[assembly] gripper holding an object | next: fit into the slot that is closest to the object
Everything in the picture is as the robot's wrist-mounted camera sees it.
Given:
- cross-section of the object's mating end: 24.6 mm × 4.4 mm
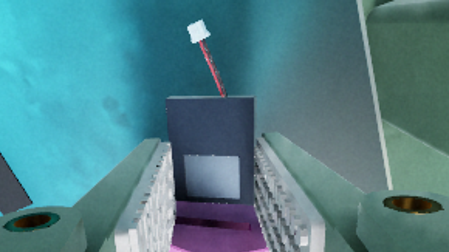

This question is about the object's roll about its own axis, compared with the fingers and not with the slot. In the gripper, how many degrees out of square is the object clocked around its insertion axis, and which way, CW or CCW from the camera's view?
15° CW
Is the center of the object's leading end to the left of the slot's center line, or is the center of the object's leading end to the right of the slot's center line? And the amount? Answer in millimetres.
1 mm right
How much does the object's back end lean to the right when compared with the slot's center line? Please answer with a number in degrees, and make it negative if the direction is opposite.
-9
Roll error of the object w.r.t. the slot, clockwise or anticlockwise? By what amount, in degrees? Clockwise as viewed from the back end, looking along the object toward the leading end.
14° clockwise
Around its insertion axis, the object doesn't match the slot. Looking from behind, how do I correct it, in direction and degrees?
Counter-clockwise by 14°
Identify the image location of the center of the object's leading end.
(214,200)
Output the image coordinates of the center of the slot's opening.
(210,223)
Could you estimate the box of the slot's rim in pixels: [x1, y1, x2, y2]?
[167, 215, 251, 231]
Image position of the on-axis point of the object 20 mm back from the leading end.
(211,134)
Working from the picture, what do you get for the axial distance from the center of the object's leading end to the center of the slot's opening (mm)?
8
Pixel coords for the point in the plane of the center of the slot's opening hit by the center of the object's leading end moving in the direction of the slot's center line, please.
(211,223)
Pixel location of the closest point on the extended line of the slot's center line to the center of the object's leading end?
(212,200)
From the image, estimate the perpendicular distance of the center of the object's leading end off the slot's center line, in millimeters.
1
